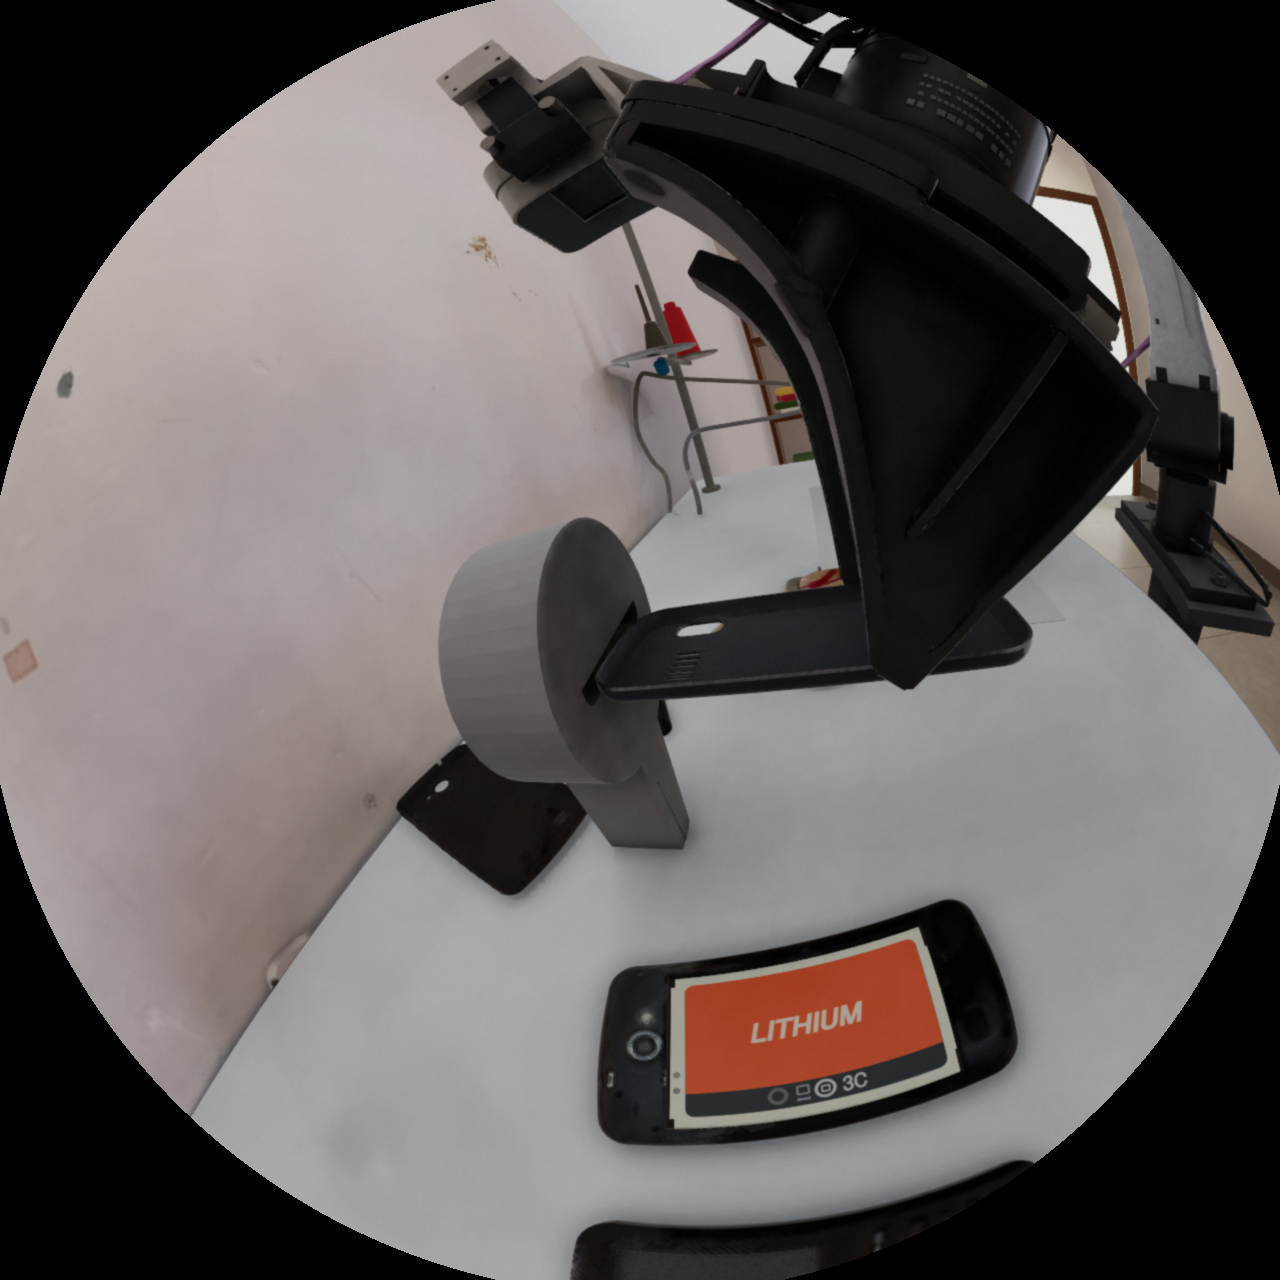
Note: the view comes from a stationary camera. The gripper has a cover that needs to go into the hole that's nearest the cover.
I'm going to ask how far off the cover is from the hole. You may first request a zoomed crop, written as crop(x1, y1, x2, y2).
crop(550, 270, 1240, 960)
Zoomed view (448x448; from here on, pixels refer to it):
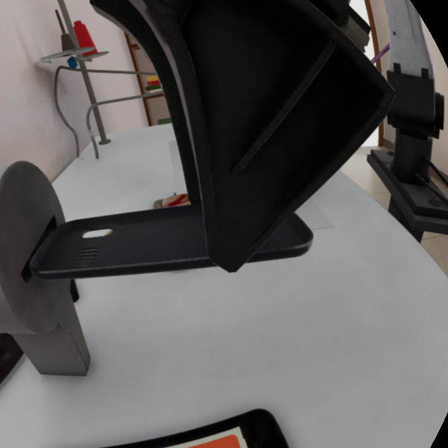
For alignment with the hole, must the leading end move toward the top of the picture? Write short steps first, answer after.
Leading end at (43, 248), hole at (42, 245)
Gap along the axis ≈ 0.7 mm
Pushed straight in, it lands at (42, 248)
Its miss has a component of 3.1 px toward the bottom of the picture
Scale that way ≈ 2.05 px/mm
Offset = 3.1 / 2.05 = 1.5 mm
Final answer: yes
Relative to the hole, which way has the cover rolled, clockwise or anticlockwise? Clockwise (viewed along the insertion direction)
clockwise
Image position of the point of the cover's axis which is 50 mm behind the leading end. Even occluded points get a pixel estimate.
(147, 237)
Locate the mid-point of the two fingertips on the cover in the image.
(193, 222)
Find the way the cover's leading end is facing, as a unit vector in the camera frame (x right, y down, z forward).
[-0.92, 0.10, 0.38]
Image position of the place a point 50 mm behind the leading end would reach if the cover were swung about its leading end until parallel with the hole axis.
(147, 234)
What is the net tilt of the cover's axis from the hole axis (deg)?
2°
